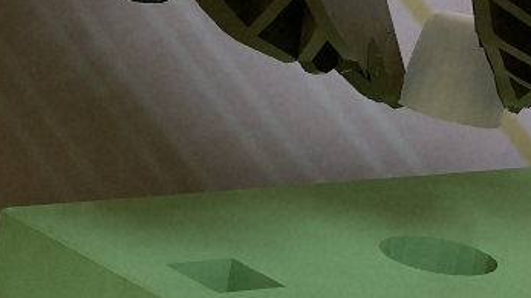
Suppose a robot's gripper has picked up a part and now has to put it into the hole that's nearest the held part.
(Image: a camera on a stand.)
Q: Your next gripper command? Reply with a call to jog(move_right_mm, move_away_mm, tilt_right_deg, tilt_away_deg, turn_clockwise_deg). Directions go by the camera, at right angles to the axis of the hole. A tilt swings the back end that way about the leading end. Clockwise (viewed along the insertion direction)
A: jog(2.1, 0.8, -4, -7, 0)
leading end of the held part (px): [448, 113]
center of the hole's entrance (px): [438, 255]
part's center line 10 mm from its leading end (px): [465, 46]
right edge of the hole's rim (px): [498, 266]
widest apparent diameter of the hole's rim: 119 px
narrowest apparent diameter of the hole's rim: 34 px
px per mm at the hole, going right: 6.9
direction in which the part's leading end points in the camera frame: [-0.24, 0.96, 0.15]
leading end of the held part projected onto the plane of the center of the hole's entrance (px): [423, 254]
